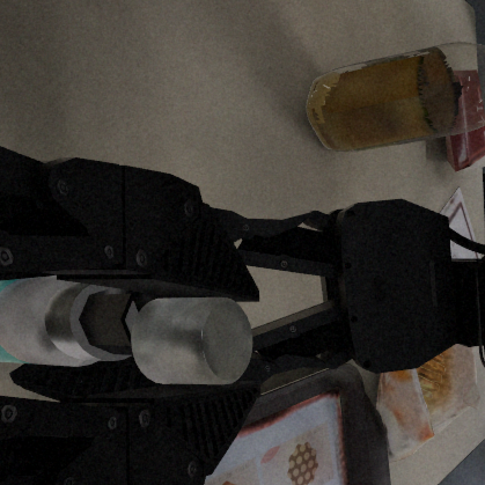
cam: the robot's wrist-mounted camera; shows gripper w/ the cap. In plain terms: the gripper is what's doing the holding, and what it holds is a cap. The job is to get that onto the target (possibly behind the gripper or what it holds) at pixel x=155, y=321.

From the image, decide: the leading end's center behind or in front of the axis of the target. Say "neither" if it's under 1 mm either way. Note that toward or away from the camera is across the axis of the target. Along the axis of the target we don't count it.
neither

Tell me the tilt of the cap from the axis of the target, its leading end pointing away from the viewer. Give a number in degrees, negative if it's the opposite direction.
-13

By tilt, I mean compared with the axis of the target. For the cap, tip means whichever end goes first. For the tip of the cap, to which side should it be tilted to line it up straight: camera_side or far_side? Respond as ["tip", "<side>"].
["tip", "far_side"]
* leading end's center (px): (165, 341)
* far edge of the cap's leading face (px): (194, 341)
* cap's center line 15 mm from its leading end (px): (202, 341)
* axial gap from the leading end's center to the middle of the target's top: 5 mm
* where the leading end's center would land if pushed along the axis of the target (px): (155, 340)
